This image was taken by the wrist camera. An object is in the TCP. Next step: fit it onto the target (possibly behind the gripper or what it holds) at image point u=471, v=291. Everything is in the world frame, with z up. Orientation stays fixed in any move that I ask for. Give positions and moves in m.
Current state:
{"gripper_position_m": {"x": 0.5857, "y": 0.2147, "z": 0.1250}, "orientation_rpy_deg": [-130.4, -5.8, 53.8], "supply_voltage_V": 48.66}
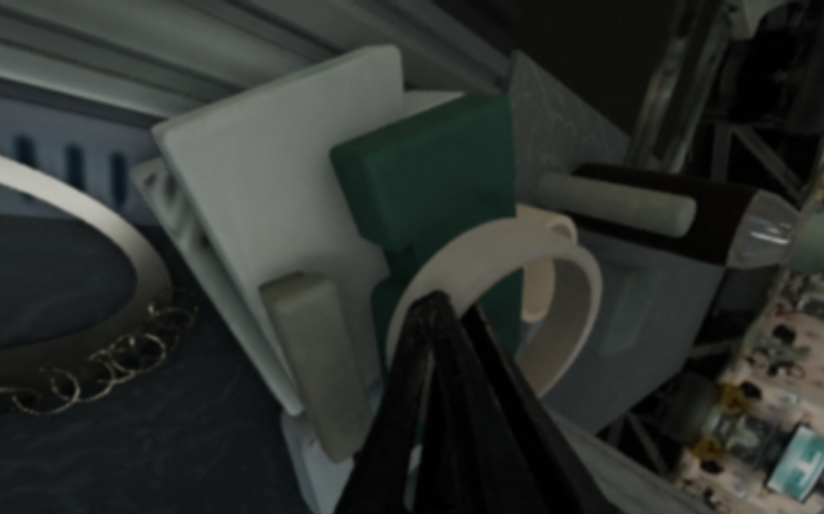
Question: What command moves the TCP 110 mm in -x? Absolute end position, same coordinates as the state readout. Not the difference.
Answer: {"x": 0.4757, "y": 0.2147, "z": 0.1250}
